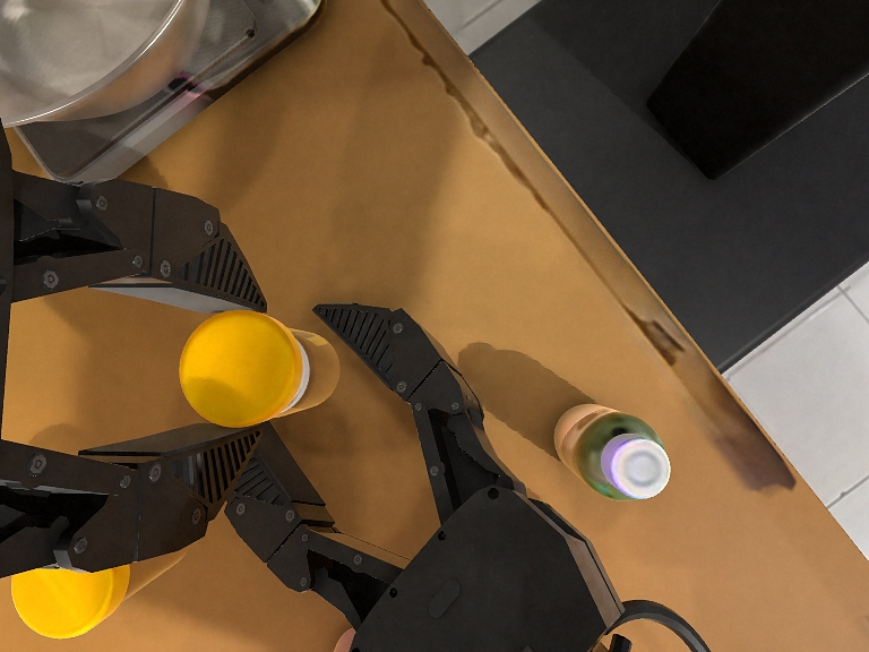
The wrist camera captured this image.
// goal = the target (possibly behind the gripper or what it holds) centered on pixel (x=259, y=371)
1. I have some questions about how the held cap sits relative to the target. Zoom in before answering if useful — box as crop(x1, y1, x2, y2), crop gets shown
crop(160, 280, 350, 470)
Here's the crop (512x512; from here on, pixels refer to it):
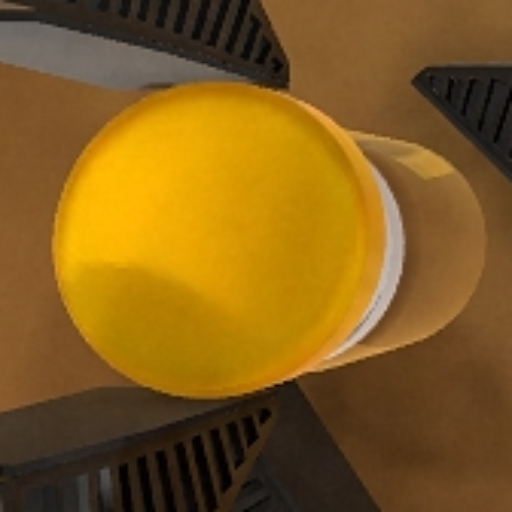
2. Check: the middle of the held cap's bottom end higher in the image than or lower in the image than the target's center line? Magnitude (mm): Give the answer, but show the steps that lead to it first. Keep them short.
Leading end at (238, 238), target at (269, 248)
Gap along the axis ≈ 13.1 mm
Pushed straight on, it lands at (272, 237)
Its miss has a component of 11.1 px toward the top of the picture
Scale that way ≈ 6.31 px/mm
Offset = 11.1 / 6.31 = 1.8 mm
Final answer: Higher, 1.8 mm
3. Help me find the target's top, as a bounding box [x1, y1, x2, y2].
[151, 127, 389, 370]
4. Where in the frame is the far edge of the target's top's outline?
(148, 252)
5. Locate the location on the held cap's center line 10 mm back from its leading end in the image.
(211, 237)
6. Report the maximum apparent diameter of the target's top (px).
248 px
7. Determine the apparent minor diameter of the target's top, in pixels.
237 px
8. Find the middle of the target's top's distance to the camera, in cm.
22.8 cm
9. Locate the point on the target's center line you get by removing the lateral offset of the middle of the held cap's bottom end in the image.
(235, 250)
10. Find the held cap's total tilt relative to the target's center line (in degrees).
2°
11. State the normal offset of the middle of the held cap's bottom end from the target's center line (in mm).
1.8 mm
